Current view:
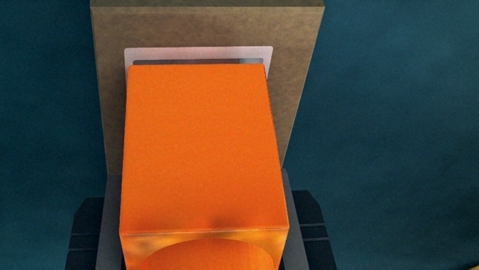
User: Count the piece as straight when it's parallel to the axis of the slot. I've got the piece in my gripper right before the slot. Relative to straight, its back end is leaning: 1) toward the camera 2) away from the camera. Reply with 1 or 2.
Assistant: 2
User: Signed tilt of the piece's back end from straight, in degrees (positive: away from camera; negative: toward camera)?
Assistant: +2.1°
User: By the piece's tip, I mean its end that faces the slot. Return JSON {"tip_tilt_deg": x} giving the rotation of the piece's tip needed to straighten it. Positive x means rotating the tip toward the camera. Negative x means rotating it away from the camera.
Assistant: {"tip_tilt_deg": -2.1}
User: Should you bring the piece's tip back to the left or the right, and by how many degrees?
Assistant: The left, 4.0°
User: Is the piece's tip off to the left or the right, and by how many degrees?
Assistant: The right, 4.0°
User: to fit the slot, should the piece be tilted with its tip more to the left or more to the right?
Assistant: left
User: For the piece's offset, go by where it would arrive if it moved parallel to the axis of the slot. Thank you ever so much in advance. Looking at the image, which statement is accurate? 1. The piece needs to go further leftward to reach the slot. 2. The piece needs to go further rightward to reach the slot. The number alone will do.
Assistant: 1
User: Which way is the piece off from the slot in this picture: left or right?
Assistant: right
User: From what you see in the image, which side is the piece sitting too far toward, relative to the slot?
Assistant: The right
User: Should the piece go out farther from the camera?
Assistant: Yes
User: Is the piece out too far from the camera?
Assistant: No
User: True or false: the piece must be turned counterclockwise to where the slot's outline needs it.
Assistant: False
